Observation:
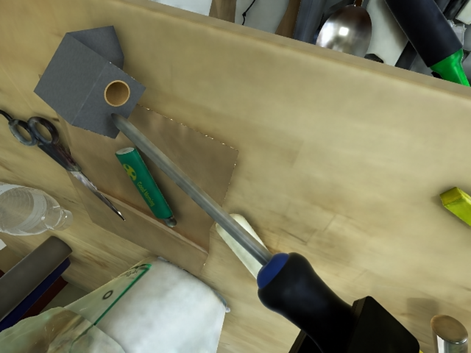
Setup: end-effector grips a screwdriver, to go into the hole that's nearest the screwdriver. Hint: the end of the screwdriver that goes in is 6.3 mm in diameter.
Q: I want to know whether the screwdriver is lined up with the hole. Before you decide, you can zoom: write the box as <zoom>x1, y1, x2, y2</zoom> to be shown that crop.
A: <zoom>80, 70, 180, 170</zoom>
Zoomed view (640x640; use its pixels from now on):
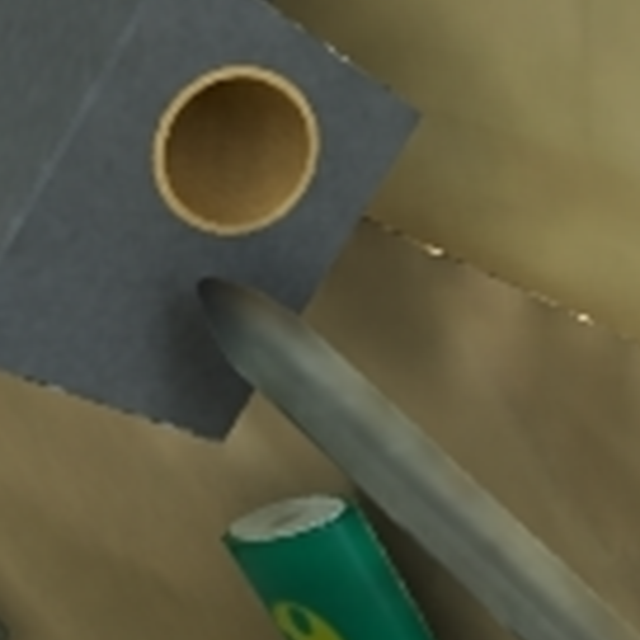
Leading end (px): [205, 283]
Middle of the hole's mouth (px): [239, 152]
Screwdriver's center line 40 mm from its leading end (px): [552, 614]
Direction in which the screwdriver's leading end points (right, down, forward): [-0.73, -0.65, 0.19]
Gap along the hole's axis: 5 mm
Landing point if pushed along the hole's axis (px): [169, 255]
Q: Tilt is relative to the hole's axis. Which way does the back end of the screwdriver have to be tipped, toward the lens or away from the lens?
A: Toward the lens
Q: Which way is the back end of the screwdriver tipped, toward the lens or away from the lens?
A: Away from the lens
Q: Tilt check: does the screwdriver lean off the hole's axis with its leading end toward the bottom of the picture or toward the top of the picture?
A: Up
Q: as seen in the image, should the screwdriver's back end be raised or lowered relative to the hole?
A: it should be raised.
